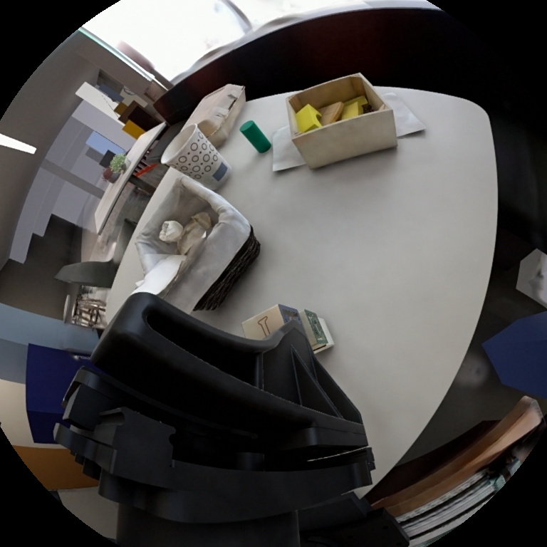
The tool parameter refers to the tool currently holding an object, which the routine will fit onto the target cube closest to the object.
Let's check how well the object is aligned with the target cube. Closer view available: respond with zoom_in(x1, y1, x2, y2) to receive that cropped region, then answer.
zoom_in(250, 290, 350, 390)
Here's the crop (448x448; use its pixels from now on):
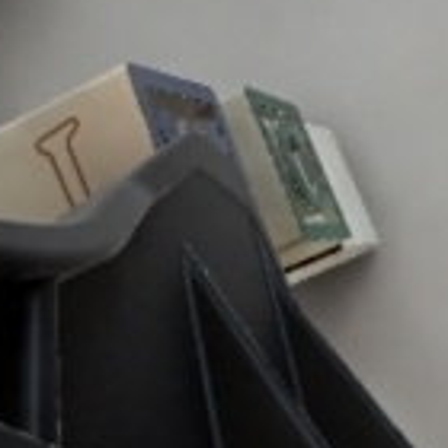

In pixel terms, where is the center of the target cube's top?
(198, 196)

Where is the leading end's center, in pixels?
(165, 206)

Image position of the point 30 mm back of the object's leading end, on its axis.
(64, 202)

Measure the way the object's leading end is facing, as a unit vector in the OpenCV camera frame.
[0.52, 0.26, 0.81]

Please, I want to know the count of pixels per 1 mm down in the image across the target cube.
5.7

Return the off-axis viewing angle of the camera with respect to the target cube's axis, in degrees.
24°

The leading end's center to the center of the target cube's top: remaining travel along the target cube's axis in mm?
10.4 mm

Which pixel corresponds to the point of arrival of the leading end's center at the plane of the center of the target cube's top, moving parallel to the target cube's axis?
(191, 207)

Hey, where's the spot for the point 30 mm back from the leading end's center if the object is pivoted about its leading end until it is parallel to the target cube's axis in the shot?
(70, 200)

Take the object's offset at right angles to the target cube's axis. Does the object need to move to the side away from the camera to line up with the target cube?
No

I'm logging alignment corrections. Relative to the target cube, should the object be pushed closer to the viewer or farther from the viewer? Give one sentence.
It should be pushed closer to the viewer.

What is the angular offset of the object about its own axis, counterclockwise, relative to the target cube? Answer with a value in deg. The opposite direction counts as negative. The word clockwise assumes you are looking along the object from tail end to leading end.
-1

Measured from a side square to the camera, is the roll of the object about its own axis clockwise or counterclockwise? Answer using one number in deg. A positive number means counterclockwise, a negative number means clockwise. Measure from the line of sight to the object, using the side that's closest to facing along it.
24

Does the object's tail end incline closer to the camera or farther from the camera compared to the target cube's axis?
farther
